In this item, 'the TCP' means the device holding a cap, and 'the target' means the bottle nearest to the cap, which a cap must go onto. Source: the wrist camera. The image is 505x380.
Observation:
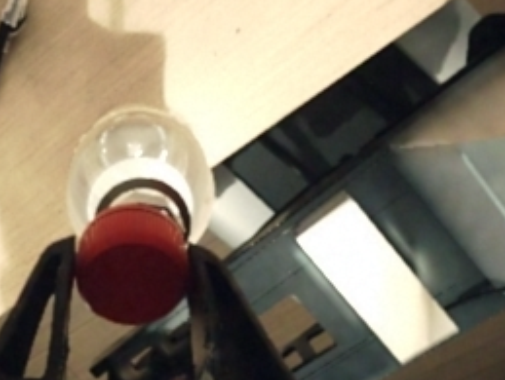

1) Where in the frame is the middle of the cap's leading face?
(131, 251)
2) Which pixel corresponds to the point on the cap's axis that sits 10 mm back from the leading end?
(131, 270)
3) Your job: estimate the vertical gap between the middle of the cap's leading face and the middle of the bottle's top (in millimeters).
6.6
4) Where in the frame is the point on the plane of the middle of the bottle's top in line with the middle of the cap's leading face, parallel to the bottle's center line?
(131, 243)
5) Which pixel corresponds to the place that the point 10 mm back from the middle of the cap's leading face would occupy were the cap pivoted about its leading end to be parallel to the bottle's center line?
(131, 264)
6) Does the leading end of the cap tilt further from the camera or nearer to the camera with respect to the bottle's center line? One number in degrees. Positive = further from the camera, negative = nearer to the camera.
-11
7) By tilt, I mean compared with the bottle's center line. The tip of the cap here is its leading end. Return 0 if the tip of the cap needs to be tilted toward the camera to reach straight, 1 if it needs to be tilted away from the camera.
1
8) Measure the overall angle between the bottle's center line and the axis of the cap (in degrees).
11
